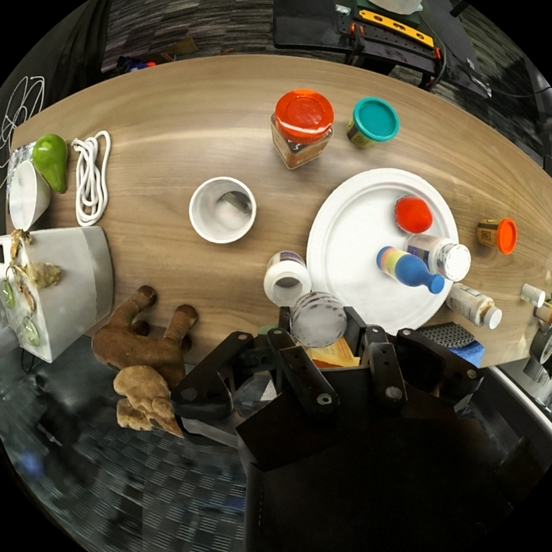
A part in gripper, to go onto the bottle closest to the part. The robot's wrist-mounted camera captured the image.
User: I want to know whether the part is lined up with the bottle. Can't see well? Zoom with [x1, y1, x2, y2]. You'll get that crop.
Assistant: [220, 240, 370, 390]
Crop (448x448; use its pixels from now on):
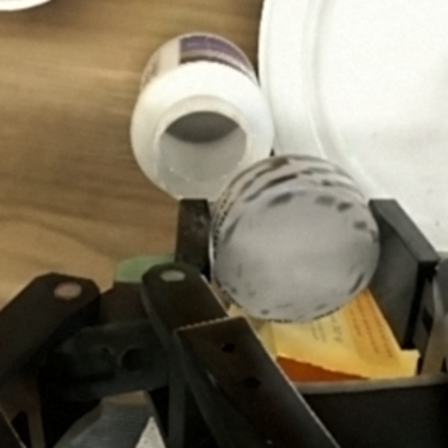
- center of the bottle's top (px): (204,157)
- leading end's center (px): (287,220)
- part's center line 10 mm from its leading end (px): (293,242)
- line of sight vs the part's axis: 32°
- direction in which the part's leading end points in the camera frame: [0.03, -0.37, 0.93]
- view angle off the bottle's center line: 20°
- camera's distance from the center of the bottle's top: 20.0 cm
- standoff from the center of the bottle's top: 35.7 mm
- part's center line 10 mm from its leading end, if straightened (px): (293,238)
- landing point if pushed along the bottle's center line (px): (271,168)
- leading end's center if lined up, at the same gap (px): (208,207)
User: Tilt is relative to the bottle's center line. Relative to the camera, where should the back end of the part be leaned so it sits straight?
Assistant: Toward the camera
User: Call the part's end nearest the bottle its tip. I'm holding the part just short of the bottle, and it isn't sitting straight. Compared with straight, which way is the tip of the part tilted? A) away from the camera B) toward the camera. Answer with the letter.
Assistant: B
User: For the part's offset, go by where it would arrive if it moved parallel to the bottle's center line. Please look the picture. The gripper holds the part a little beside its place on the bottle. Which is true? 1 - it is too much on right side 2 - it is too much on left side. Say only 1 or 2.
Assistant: 1
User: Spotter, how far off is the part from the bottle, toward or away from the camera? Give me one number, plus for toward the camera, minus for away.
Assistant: -7.9 mm
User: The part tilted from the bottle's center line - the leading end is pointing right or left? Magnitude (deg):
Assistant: 2° right
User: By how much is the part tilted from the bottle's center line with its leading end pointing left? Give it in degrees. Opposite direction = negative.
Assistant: -2
